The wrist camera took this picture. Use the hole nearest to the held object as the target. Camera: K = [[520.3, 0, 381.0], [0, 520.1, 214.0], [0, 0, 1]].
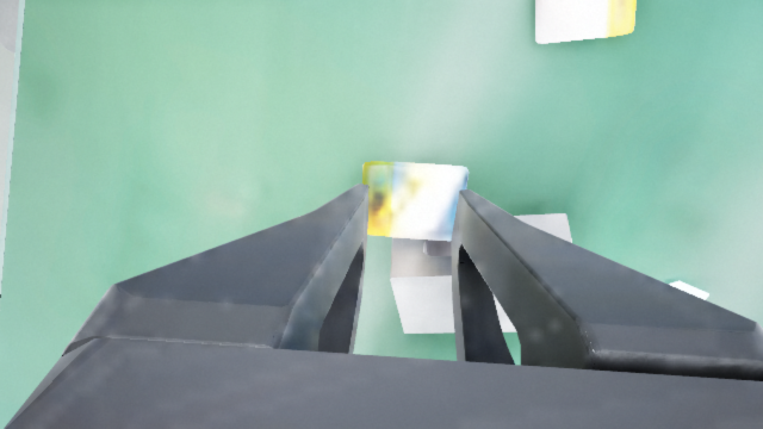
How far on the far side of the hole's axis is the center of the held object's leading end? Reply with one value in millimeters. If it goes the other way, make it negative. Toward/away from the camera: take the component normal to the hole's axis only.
1.8

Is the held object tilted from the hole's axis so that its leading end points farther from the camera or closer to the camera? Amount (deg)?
closer, 11 degrees

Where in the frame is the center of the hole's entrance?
(474, 245)

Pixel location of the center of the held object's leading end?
(409, 236)

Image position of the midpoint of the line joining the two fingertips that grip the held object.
(411, 209)

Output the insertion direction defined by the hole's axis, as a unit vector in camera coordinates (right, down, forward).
[0.15, 0.60, 0.78]

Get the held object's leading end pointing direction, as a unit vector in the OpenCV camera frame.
[-0.03, 0.75, 0.66]

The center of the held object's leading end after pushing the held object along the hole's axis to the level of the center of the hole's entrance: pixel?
(410, 245)

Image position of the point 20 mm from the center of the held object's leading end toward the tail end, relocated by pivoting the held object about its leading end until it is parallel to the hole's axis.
(399, 184)
